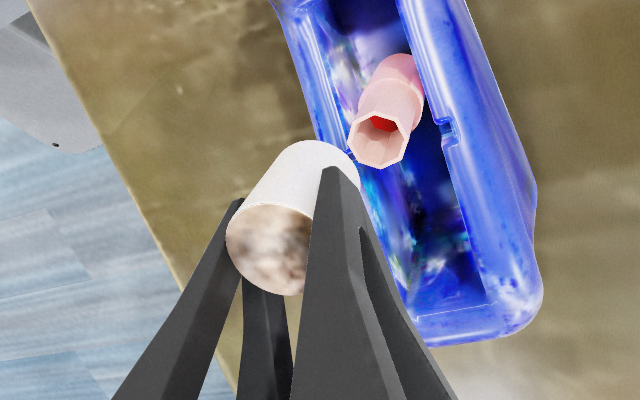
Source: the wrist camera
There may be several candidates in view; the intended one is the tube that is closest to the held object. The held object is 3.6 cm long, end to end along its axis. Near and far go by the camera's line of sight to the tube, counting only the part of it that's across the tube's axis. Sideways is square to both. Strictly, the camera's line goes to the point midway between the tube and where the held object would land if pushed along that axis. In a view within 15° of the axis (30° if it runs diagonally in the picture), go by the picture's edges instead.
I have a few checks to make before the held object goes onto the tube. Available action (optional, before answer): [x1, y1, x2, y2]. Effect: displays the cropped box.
[210, 80, 450, 320]
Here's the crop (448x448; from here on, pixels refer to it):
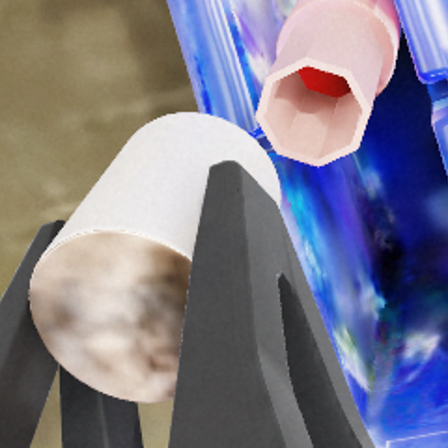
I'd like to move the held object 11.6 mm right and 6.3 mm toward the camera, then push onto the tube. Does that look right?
Yes. It's already straight, so go ahead.
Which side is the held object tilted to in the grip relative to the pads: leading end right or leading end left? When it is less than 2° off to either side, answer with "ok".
ok
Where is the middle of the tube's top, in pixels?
[312, 113]
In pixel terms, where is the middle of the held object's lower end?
[198, 189]
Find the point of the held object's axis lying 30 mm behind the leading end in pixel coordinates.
[140, 295]
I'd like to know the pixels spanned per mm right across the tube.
5.6
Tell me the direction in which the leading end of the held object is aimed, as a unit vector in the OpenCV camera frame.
[0.24, -0.48, 0.84]
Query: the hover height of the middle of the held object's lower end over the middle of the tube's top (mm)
31.1 mm
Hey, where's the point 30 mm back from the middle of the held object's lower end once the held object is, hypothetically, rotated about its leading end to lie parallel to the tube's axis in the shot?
[140, 291]
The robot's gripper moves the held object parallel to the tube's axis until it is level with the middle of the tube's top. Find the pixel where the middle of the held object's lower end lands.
[240, 115]
